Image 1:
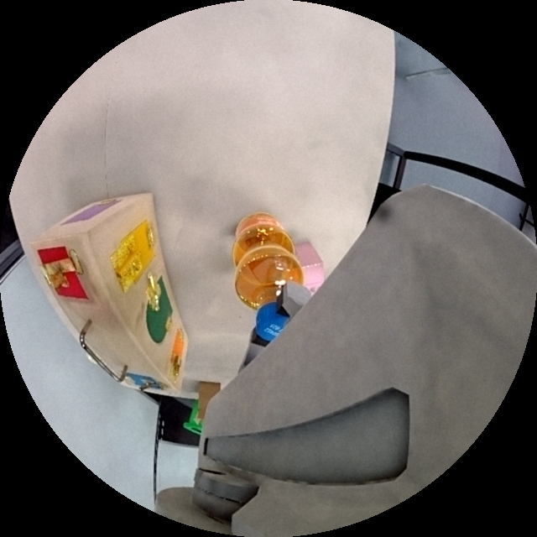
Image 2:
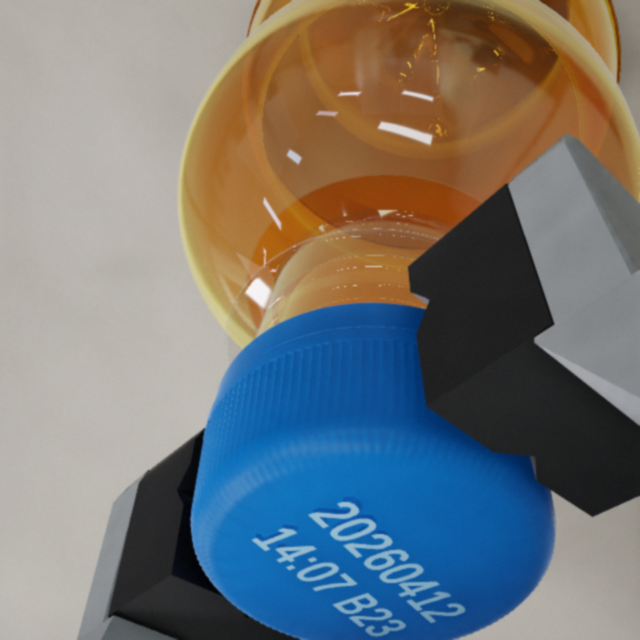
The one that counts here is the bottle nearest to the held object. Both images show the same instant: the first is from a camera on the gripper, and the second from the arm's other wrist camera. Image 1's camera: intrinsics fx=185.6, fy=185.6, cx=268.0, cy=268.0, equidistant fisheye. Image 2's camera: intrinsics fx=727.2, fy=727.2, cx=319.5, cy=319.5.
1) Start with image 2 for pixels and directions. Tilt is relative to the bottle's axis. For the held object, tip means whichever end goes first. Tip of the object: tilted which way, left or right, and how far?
6° to the left

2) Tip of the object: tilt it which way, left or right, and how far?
6° to the right

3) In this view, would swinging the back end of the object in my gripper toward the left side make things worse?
No
